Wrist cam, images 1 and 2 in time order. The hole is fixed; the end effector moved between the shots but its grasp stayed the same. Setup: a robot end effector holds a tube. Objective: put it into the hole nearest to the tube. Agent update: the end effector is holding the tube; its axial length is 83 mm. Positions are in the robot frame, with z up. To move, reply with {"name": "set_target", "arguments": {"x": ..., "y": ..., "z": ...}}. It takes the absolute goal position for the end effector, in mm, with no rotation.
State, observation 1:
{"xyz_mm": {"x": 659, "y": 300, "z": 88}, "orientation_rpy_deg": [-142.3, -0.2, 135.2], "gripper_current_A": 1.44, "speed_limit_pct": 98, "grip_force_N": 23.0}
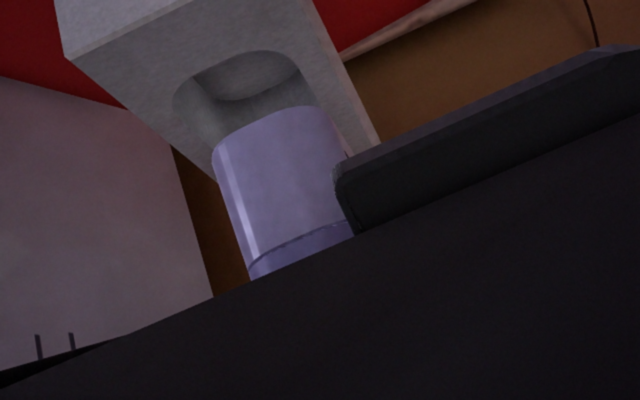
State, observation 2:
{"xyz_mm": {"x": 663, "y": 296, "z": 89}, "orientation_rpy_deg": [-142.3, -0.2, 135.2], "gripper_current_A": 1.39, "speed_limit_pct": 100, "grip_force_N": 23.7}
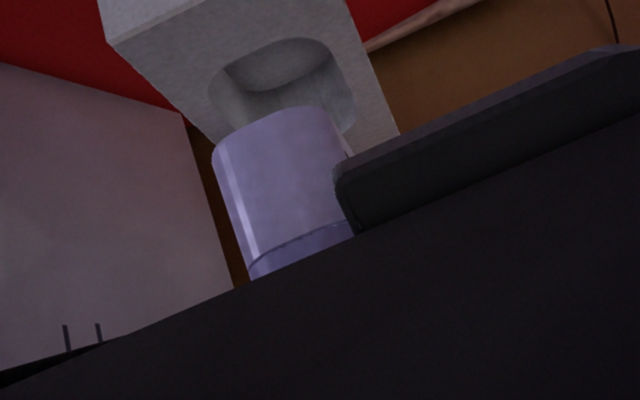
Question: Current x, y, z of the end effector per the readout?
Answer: {"x": 663, "y": 296, "z": 89}
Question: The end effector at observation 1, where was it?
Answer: {"x": 659, "y": 300, "z": 88}
